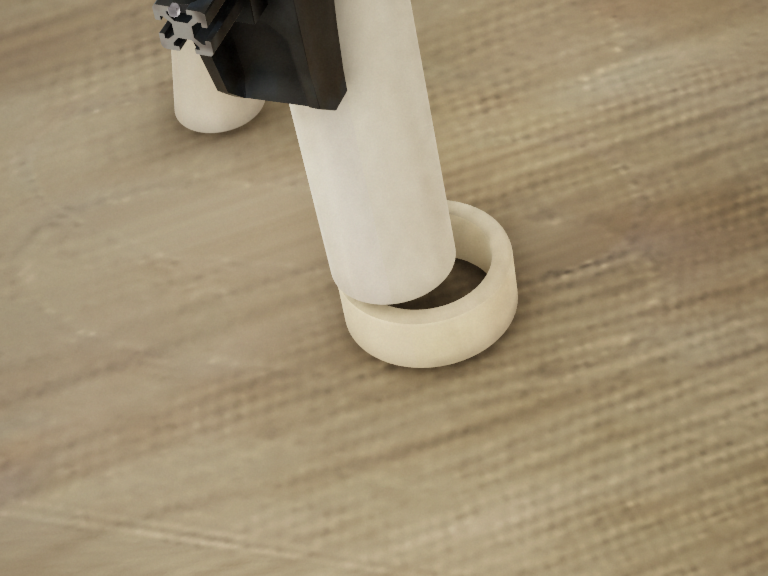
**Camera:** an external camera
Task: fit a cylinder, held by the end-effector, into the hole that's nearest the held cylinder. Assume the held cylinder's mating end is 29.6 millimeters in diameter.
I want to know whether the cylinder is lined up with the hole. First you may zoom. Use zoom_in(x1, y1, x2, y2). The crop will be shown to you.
zoom_in(160, 0, 630, 470)
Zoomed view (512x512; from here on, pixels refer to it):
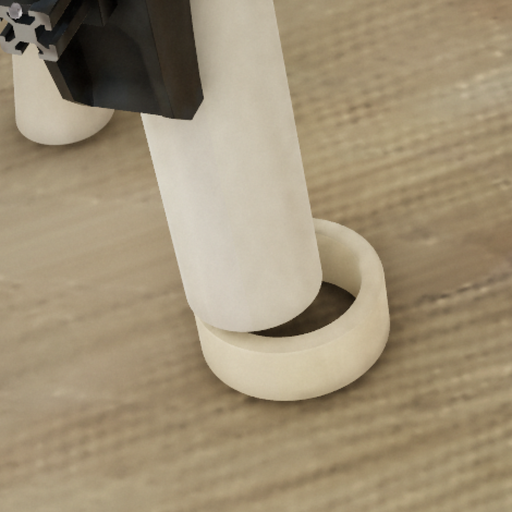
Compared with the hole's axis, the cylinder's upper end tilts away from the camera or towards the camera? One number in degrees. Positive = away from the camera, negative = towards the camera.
1
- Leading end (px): (253, 283)
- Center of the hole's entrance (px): (286, 280)
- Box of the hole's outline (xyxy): [211, 228, 362, 335]
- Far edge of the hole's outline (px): (276, 229)
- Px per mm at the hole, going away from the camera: 3.2
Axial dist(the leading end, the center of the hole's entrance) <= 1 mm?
Yes
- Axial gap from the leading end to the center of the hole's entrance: 0.06 cm
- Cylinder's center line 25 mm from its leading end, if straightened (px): (237, 196)
